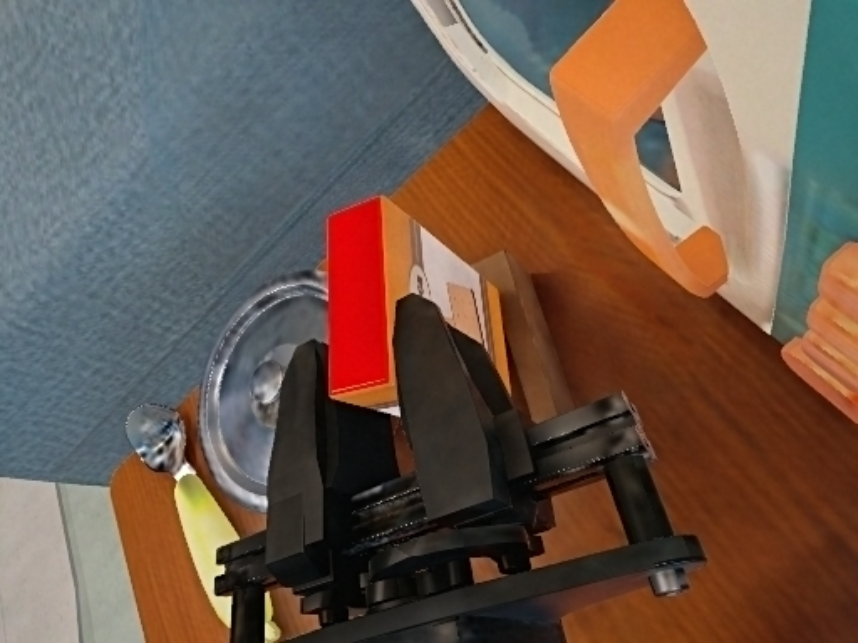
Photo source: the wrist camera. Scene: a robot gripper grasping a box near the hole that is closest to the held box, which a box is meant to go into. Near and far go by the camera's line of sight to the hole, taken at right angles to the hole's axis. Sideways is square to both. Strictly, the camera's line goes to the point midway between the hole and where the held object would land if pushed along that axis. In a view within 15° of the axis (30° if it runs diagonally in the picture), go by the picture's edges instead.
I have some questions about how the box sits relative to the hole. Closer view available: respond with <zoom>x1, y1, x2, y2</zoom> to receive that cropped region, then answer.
<zoom>270, 170, 610, 510</zoom>
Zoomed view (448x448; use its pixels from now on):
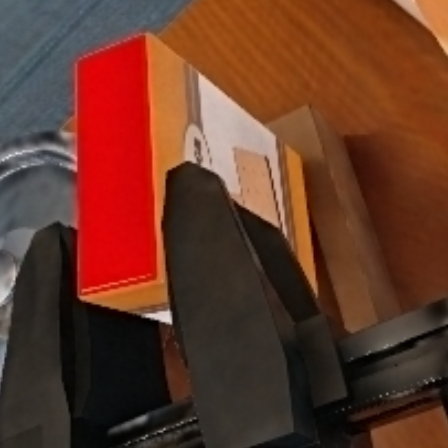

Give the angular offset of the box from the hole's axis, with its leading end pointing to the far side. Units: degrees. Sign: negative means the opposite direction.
-1

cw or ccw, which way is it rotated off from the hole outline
cw

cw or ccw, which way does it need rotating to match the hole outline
ccw

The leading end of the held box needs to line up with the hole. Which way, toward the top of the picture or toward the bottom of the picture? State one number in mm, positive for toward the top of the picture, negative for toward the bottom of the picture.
0.3

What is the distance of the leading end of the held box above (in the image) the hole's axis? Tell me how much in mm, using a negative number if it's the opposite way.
-0.3

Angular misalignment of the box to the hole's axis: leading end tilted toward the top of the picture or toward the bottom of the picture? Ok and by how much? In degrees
1° down

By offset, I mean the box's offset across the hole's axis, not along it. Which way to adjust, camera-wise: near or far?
Far.

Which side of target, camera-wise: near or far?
Near.

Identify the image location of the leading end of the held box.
(281, 249)

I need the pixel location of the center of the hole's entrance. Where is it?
(279, 247)

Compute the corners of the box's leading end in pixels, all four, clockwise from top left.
(243, 172), (302, 155), (325, 336), (260, 347)

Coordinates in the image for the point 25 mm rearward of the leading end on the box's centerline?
(237, 225)

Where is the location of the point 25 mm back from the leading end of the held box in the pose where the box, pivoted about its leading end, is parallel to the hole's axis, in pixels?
(238, 227)

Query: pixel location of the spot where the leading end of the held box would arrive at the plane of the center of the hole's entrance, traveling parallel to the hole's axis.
(286, 251)
